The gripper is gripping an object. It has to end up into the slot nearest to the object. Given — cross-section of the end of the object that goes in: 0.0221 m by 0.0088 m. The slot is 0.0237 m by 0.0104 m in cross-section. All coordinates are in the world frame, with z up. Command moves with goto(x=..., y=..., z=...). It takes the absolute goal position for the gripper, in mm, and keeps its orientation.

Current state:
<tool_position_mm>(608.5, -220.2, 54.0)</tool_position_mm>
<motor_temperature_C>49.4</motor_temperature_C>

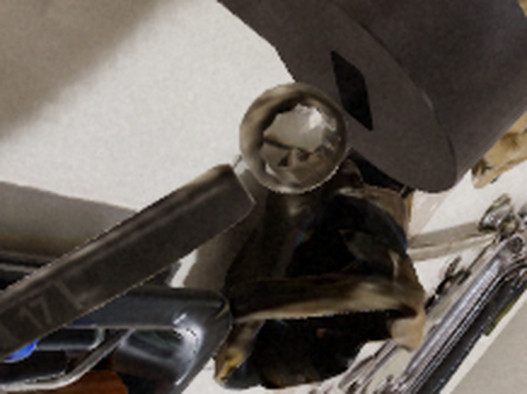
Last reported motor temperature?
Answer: 49.4 C
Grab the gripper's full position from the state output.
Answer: (608.5, -220.2, 54.0)
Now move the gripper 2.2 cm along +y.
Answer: goto(x=608.5, y=-198.2, z=54.0)
